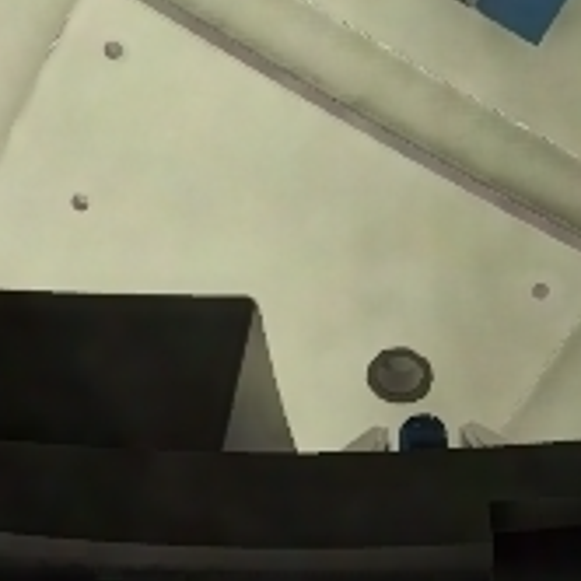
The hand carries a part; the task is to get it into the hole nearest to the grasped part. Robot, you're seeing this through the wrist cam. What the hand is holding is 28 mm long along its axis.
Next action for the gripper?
Tilt the part's tail end 6.1 degrees away from the camera, pivoting on its leading end. Shift the part 3.5 mm left and 0.5 mm away from the camera. Then slide it straight in.
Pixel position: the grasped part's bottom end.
(422, 433)
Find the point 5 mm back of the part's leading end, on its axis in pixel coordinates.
(423, 445)
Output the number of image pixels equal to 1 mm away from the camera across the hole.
4.4
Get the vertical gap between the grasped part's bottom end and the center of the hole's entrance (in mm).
22.0 mm
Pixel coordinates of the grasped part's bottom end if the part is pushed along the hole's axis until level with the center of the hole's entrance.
(417, 373)
